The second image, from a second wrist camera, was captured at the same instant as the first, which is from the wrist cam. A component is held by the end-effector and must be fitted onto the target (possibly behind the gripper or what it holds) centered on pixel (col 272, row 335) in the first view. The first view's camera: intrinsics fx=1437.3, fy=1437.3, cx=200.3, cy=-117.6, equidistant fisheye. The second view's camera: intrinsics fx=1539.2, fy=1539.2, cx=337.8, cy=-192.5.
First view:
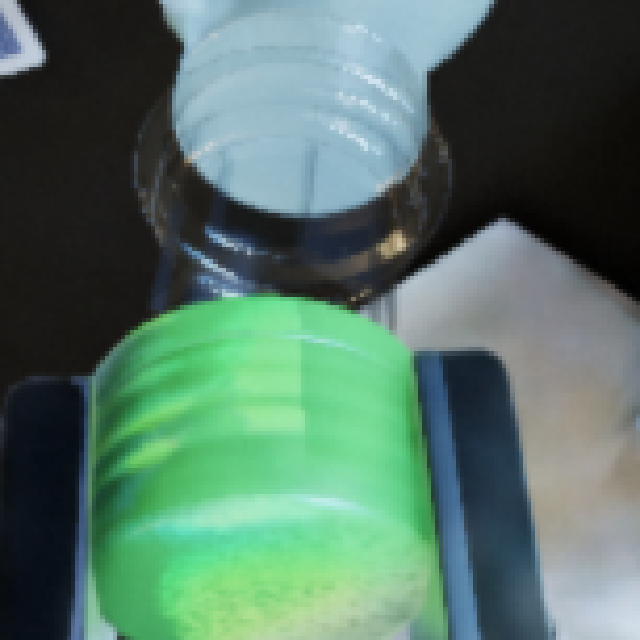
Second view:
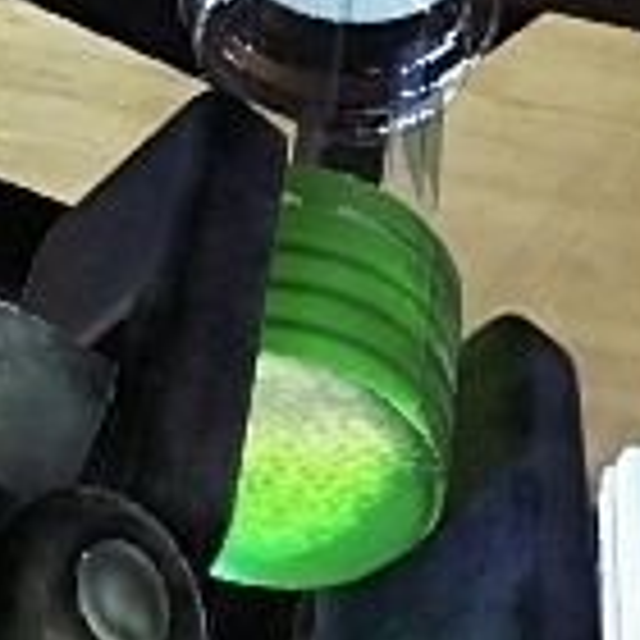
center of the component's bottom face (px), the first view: (257, 401)
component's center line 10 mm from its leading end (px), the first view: (260, 508)
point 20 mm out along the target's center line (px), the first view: (246, 527)
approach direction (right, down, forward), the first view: [0.13, -0.46, 0.88]
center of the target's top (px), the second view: (313, 188)
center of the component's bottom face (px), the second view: (297, 283)
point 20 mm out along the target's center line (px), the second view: (283, 418)
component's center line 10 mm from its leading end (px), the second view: (277, 390)
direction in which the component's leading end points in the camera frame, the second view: [0.12, -0.51, 0.85]
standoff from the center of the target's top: 8.3 mm
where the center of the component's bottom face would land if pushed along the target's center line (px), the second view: (308, 195)
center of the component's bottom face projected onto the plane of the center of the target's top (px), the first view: (267, 327)
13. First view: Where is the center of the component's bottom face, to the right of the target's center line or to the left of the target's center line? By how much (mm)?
0.4 mm left
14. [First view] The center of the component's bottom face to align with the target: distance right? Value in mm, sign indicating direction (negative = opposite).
0.4
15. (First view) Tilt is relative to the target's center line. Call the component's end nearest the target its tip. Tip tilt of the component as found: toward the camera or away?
As found, the tip is tilted 4.4° toward the camera.
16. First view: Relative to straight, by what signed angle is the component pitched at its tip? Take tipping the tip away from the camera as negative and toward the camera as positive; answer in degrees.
+4.4°
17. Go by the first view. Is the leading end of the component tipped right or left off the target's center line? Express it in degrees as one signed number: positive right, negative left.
-7.1
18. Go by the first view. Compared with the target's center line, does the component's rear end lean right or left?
right
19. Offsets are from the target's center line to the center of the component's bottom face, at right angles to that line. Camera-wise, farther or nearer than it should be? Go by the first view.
Nearer
